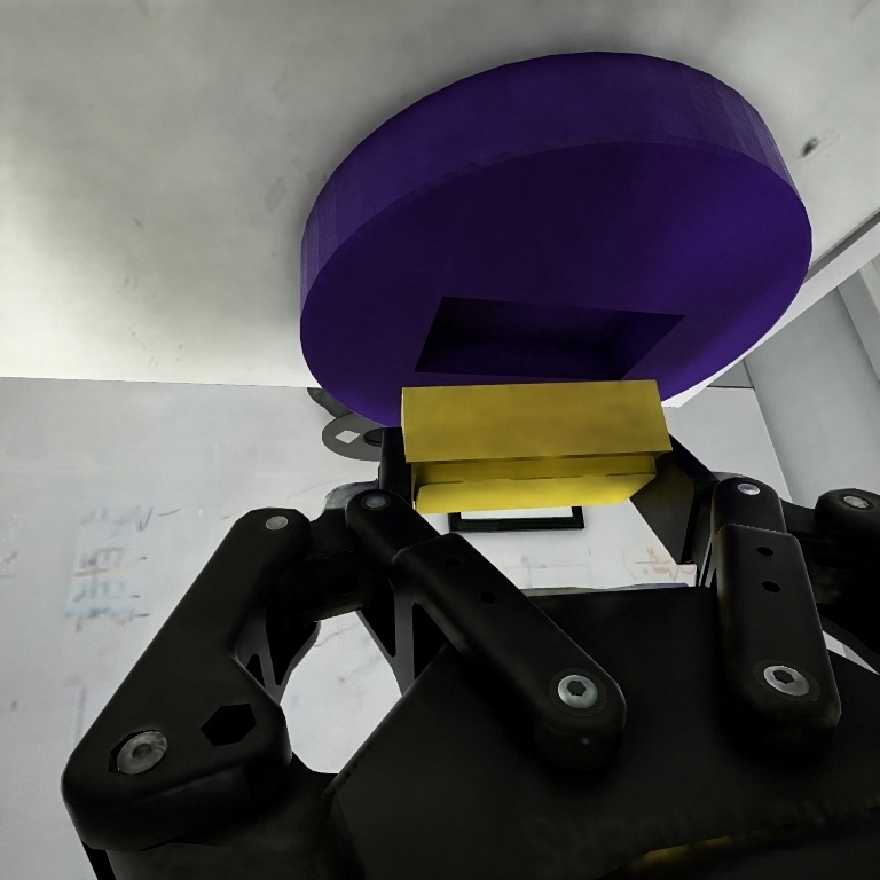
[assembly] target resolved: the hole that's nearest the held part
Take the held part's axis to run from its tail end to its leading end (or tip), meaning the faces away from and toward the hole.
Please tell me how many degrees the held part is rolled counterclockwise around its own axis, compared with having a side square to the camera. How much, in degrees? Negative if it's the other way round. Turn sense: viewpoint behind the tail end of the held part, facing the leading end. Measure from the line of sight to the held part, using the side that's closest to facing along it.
-15
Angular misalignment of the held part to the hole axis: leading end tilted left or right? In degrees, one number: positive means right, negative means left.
1
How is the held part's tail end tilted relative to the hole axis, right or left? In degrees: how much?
Left, 1 deg
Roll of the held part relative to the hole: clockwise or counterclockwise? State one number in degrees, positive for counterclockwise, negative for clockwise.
10
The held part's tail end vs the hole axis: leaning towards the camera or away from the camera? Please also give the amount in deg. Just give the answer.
Away, 1 deg
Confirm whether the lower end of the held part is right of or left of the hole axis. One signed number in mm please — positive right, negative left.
-9.8
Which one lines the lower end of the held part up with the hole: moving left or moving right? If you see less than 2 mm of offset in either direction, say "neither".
Right
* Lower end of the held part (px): (519, 411)
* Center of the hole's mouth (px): (544, 344)
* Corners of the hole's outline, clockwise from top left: (442, 296), (685, 315), (619, 380), (413, 371)
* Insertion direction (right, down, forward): [-0.09, -0.91, 0.40]
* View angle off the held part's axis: 66 deg
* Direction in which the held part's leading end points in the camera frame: [-0.07, -0.92, 0.38]
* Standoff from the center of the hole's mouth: 17.7 mm
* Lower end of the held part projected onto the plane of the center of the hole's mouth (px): (509, 355)
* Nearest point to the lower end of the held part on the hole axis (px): (554, 401)
